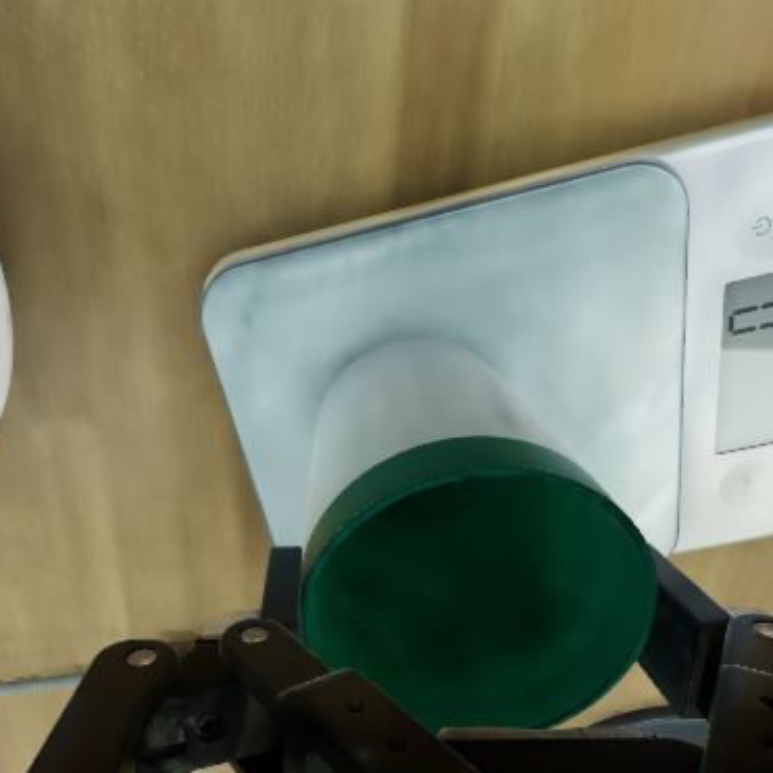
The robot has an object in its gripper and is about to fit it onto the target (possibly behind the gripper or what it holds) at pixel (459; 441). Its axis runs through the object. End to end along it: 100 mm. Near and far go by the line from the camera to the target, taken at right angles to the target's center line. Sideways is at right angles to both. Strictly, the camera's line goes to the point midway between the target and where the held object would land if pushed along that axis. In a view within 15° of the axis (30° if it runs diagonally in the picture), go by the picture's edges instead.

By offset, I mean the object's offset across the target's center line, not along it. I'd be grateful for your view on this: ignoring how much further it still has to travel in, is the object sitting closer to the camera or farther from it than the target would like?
closer
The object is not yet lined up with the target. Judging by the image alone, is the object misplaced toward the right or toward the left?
Toward the left
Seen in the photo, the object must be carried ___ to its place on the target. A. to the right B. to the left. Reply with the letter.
A
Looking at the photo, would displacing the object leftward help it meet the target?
No
